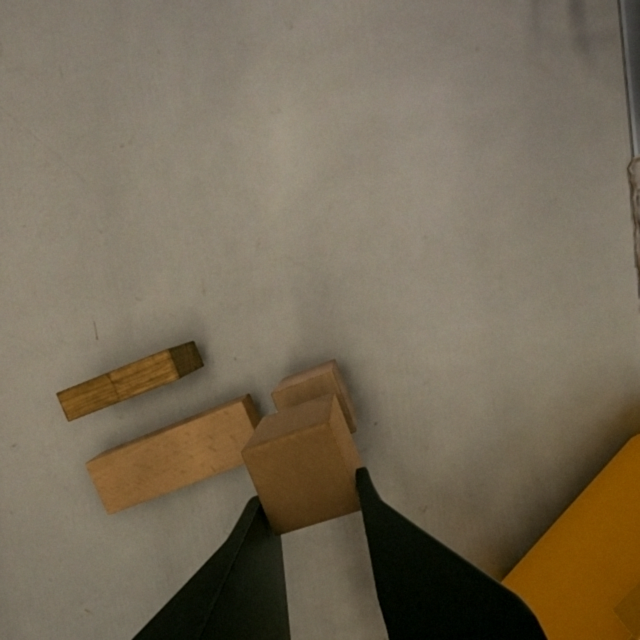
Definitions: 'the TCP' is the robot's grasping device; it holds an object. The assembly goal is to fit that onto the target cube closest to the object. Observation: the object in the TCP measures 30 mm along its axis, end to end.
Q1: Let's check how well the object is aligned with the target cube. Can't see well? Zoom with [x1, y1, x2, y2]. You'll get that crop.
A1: [210, 340, 420, 550]
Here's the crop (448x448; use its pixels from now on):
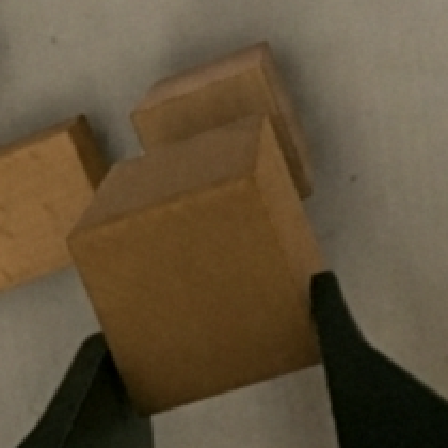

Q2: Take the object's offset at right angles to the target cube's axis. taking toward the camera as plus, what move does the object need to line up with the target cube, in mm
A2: +2.3 mm

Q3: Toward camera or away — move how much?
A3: 2.3 mm toward the camera.

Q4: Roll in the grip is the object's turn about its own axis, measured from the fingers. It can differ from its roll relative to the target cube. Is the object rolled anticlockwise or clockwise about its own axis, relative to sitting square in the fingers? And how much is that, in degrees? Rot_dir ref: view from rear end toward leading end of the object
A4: anticlockwise, 3°

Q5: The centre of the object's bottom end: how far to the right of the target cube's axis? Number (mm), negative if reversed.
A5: 2.6

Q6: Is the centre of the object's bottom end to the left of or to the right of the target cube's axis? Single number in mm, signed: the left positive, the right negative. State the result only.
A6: -2.6
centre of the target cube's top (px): (220, 155)
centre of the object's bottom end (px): (217, 213)
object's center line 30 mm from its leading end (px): (194, 301)
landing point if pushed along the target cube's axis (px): (229, 170)
